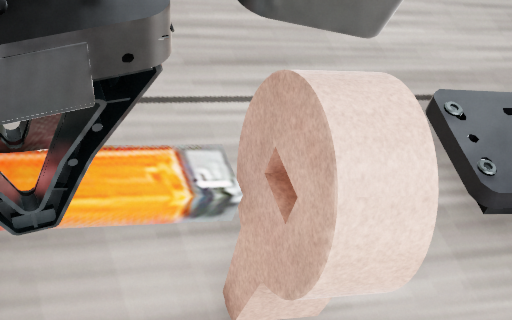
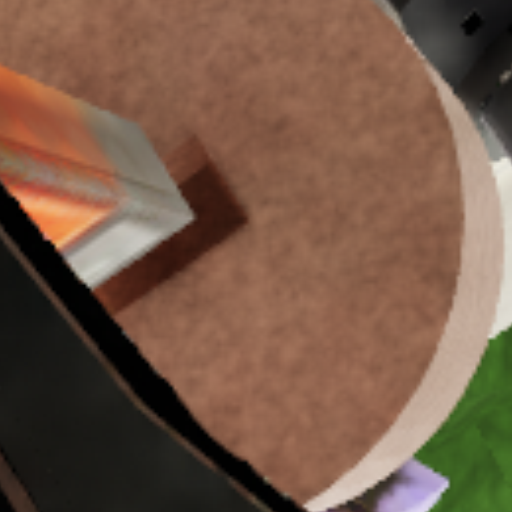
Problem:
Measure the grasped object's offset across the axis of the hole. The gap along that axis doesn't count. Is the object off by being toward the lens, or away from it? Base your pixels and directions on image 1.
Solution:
Toward the lens, 2 mm.

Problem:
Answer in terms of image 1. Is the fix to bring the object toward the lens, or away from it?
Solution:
Away from the lens, 2 mm.

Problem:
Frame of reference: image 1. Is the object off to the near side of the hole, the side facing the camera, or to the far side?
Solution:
near

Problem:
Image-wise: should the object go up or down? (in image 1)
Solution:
Down

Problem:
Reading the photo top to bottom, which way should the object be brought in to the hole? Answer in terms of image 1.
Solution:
Toward the bottom

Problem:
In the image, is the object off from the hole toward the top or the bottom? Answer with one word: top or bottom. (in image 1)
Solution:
top
